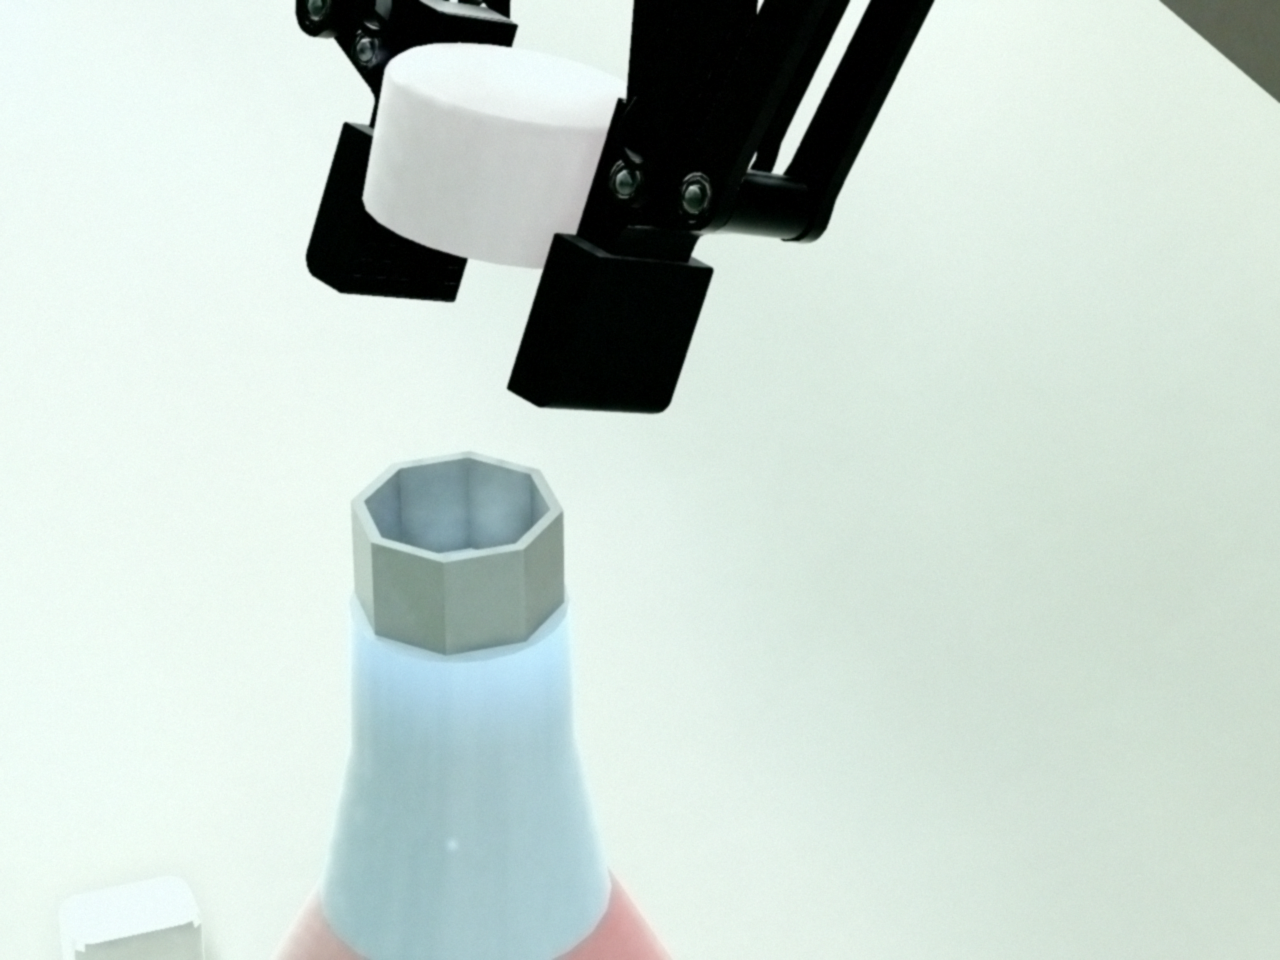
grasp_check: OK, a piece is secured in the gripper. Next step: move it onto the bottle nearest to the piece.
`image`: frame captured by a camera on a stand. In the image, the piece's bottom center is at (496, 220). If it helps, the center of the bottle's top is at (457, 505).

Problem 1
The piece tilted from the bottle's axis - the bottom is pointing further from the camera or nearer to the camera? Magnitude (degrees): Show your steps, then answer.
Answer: If it were straight, the piece would be seen about 63° from end-on
It's seen about 72° from end-on
Its top leans 72 - 63 = 9° further from the camera, so its bottom points nearer to the camera
Final answer: 9° nearer
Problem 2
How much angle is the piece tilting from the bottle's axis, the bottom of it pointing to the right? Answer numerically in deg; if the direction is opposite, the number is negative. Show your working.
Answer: Bottom at (496, 220)
10 mm back along its center line: (512, 135)
If it were straight, that would be at (494, 139)
The difference has a component of 17.5 px to the right
At about 9.13 px/mm, that's 17.5 / 9.13 = 1.9 mm
Its top leans asin(1.9 / 10) = 11° that way, so its bottom points to the left
Final answer: -11
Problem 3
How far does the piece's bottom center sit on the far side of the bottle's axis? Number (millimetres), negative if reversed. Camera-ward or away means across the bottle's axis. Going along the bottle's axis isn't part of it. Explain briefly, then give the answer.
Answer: Bottom at (496, 220), bottle at (457, 505)
Gap along the axis ≈ 37.3 mm
Pushed straight on, it lands at (502, 507)
Its miss has a component of 3.5 px nearer to the camera
Scale that way ≈ 4.51 px/mm
Offset = 3.5 / 4.51 = 0.8 mm
Final answer: -0.8
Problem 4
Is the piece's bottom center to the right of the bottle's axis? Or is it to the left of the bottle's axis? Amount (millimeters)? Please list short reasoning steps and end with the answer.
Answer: Bottom at (496, 220), bottle at (457, 505)
Gap along the axis ≈ 37.3 mm
Pushed straight on, it lands at (502, 507)
Its miss has a component of 45.4 px to the right
Scale that way ≈ 8.63 px/mm
Offset = 45.4 / 8.63 = 5.3 mm
Final answer: 5.3 mm right
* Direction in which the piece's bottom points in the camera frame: [-0.18, 0.91, 0.36]
